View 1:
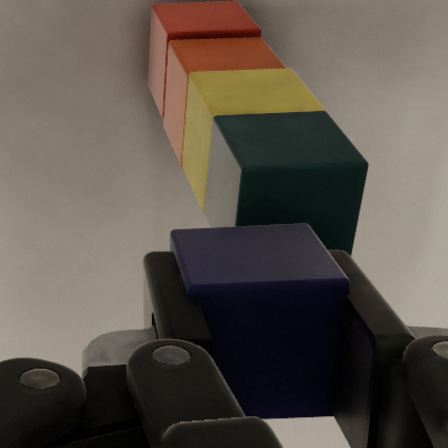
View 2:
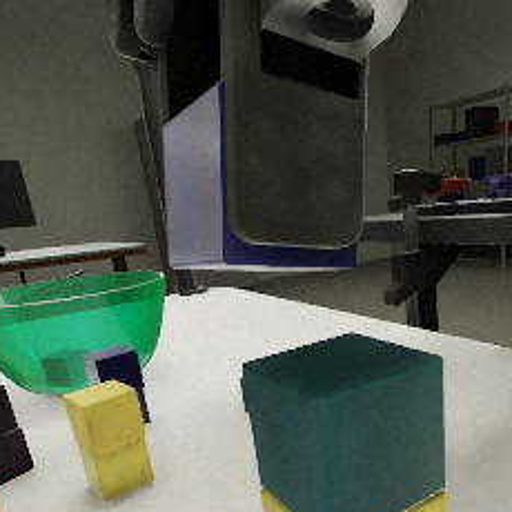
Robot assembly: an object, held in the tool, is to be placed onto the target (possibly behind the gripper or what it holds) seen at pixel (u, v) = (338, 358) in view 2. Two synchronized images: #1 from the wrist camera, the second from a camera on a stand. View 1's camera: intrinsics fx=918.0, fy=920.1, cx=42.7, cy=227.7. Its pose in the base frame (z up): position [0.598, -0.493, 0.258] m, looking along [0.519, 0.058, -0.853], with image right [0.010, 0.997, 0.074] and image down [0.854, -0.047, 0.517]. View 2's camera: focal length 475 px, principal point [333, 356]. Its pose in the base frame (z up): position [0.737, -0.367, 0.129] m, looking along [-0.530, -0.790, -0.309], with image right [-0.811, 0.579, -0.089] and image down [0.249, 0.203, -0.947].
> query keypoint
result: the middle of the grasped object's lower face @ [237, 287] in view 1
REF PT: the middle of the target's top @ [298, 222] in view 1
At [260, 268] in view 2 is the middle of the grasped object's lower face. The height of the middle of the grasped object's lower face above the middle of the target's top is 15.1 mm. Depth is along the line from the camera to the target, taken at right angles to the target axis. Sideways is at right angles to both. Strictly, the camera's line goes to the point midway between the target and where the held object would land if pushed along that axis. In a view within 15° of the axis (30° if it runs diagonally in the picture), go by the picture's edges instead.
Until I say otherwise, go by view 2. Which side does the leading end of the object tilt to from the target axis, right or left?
Left
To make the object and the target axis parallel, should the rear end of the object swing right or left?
Left
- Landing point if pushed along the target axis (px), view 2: [271, 347]
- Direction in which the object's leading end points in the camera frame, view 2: [-0.01, 0.99, 0.15]
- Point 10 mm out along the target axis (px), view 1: [314, 249]
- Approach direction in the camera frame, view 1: [-0.07, -0.52, 0.85]
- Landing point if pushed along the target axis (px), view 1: [218, 245]
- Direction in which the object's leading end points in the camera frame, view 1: [0.01, -0.36, 0.93]
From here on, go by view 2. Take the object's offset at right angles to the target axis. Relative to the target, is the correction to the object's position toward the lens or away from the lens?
Toward the lens
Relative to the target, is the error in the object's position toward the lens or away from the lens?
Away from the lens
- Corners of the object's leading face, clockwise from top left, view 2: [167, 268], [225, 264], [359, 269], [284, 271]
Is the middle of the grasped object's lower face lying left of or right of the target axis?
Left
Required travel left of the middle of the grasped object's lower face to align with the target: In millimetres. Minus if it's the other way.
-11.9
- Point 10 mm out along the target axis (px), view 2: [333, 301]
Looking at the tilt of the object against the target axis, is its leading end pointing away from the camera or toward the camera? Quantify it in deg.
Toward, 9°
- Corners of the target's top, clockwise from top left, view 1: [242, 168], [371, 162], [350, 272], [229, 278]
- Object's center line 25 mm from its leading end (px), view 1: [266, 352]
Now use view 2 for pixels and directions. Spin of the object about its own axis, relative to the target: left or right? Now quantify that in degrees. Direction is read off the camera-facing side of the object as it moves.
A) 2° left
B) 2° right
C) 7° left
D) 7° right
B
